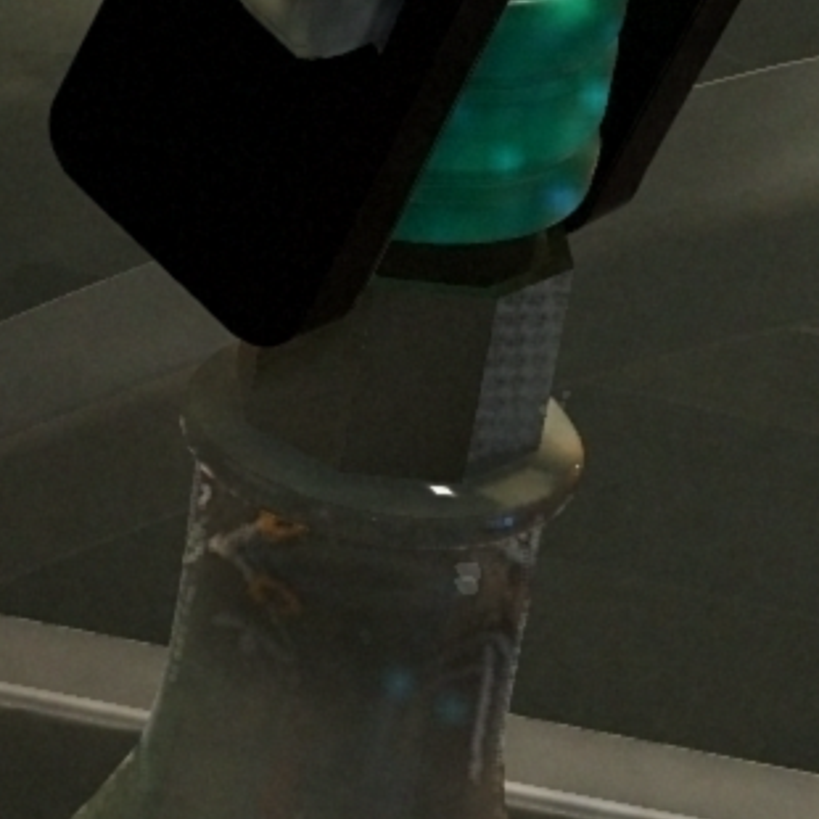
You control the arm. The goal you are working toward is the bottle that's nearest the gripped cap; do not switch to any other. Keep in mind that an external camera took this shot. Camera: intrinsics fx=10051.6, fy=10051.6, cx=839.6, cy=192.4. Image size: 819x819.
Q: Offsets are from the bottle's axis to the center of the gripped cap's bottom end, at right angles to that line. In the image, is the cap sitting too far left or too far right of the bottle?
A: Left
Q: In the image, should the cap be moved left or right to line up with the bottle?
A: Right
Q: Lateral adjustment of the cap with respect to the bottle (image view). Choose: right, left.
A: Right
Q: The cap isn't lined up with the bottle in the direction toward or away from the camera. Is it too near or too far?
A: Too near
